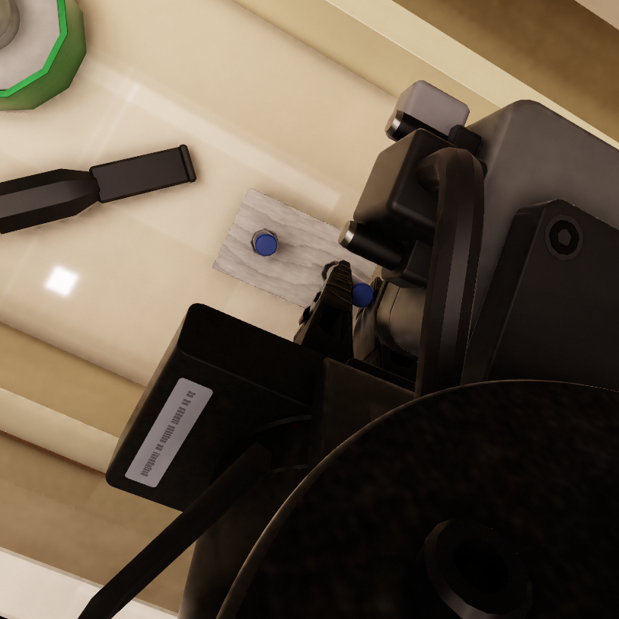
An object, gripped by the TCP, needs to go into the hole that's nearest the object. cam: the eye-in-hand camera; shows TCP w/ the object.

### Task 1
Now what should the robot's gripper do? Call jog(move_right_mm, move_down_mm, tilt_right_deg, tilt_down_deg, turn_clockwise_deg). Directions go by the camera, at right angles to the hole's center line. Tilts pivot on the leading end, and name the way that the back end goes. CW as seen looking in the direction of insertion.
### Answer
jog(-0.4, 0.0, -2, -3, 0)
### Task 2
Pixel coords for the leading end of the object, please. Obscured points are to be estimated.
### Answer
(336, 275)
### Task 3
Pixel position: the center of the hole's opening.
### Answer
(334, 274)
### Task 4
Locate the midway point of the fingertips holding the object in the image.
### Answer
(353, 287)
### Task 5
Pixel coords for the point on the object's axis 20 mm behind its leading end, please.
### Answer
(347, 283)
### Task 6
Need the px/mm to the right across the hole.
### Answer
2.4
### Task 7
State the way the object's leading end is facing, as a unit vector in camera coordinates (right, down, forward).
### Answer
[-0.23, -0.08, 0.97]
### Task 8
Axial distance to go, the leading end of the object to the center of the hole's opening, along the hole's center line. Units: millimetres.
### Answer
Can't tell exactly when looking along the axis: about 0 to 8 mm. A side view would help.
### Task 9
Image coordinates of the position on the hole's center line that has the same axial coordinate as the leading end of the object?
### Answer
(335, 275)
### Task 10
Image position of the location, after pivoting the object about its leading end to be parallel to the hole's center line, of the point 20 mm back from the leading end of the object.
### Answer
(345, 280)
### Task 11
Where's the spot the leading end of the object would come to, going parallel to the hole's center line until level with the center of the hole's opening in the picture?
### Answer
(335, 274)
